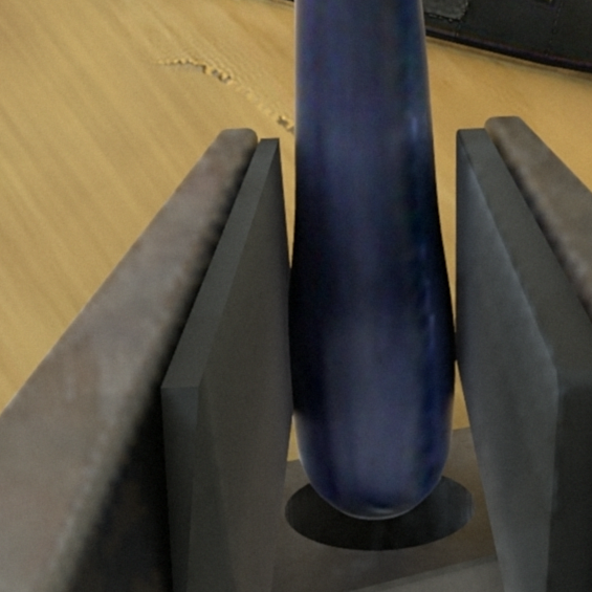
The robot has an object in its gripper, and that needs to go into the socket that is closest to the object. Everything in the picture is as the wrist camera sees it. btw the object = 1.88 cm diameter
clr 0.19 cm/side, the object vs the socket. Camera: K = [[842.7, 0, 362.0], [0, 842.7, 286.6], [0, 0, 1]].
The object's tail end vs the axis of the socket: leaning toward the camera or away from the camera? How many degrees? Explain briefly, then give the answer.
If it were straight, the object would be seen about 65° from end-on
It's seen about 61° from end-on
Its tail end leans 65 - 61 = 4° toward the camera, so its leading end points away from the camera
Answer: Toward, 4°

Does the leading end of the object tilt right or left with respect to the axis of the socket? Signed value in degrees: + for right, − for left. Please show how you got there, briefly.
Leading end at [377, 501]
50 mm back along its center line: [351, 60]
If it were straight, that would be at [359, 61]
The difference has a component of 7.3 px left
At about 9.61 px/mm, that's 7.3 / 9.61 = 0.8 mm
Its tail end leans asin(0.8 / 50) = 1° that way, so its leading end points right
Answer: 1

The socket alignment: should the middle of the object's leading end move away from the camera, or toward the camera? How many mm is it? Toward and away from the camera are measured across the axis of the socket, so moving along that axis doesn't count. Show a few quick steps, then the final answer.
Leading end at [377, 501], socket at [379, 504]
Gap along the axis ≈ 1.2 mm
Pushed straight in, it lands at [377, 510]
Its miss has a component of 6.6 px toward the camera
Scale that way ≈ 3.71 px/mm
Offset = 6.6 / 3.71 = 1.8 mm
Answer: Away, 1.8 mm

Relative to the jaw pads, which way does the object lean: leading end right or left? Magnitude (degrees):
Right, 1°
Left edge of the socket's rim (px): [284, 507]
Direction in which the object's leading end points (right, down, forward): [0.06, 0.96, 0.26]
